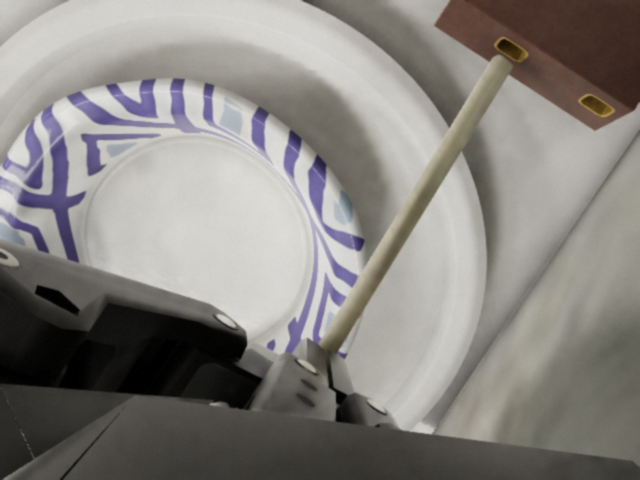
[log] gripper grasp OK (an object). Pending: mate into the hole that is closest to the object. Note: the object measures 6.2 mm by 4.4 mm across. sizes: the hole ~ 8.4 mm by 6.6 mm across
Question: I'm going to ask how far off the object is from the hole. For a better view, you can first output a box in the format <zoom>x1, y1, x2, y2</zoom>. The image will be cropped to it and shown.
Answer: <zoom>450, 30, 560, 140</zoom>
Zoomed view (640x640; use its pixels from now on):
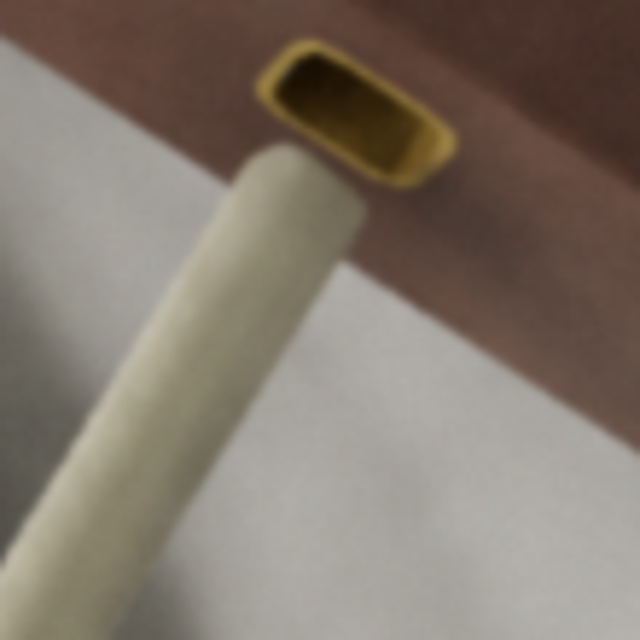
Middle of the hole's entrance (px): [355, 115]
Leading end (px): [311, 182]
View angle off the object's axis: 59.8 deg
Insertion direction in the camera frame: [0.52, -0.84, 0.15]
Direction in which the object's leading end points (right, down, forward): [0.53, -0.83, 0.15]
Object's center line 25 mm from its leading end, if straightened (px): [67, 585]
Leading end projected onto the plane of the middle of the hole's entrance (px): [354, 111]
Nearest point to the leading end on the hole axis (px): [312, 186]
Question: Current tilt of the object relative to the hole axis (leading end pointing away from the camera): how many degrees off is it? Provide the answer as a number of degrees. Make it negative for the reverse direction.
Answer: 0.3
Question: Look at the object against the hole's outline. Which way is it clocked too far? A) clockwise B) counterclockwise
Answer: A
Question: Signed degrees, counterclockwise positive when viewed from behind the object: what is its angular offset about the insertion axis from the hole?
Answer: -9.7
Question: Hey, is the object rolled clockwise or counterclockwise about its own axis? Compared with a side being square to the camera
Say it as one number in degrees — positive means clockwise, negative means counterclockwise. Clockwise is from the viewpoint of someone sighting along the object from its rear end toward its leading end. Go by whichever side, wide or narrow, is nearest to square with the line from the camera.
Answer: 17.6
